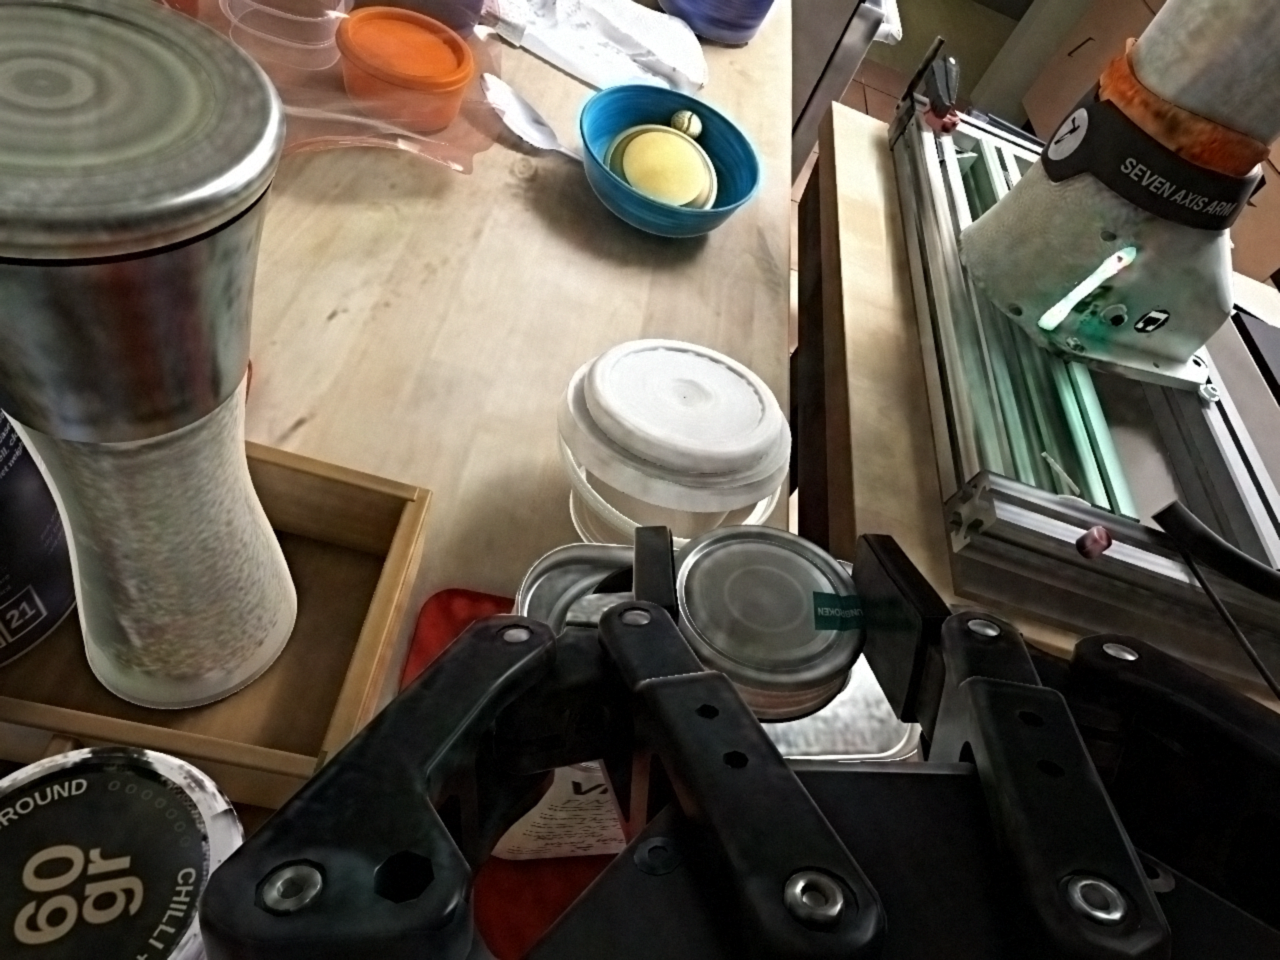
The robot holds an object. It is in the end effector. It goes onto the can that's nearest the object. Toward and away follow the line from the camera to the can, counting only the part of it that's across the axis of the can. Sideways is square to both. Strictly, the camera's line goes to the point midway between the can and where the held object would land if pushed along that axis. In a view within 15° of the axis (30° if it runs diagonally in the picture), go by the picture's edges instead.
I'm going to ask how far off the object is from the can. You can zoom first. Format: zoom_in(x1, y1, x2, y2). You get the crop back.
zoom_in(560, 450, 990, 880)
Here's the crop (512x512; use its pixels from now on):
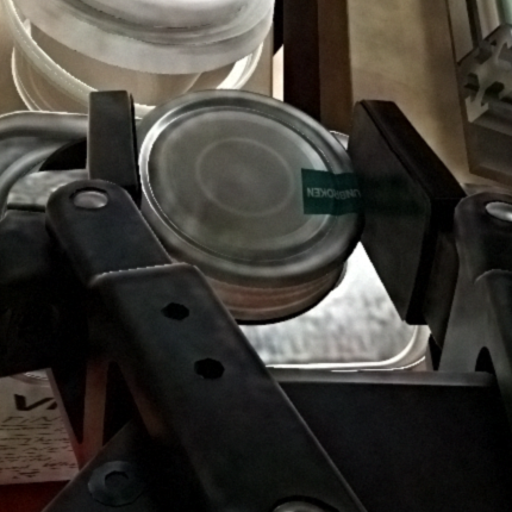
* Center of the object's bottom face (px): (230, 219)
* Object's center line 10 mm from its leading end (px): (241, 185)
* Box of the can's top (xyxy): [28, 135, 204, 308]
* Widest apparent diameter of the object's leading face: 239 px
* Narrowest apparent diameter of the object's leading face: 185 px
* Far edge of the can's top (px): (171, 163)
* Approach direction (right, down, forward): [-0.32, 0.57, 0.76]
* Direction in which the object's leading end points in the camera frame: [-0.10, 0.73, 0.67]
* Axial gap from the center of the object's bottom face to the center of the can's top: 23 mm
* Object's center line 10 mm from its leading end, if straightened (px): (254, 195)
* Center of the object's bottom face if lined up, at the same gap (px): (160, 165)
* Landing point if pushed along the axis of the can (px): (181, 267)
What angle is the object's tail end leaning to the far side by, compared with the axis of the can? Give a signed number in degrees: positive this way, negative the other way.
0.4
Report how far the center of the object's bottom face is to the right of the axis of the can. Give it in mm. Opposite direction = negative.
16
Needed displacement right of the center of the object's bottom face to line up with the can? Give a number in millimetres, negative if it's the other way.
-16
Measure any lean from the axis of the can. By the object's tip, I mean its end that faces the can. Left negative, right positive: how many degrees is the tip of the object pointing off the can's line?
16.5°
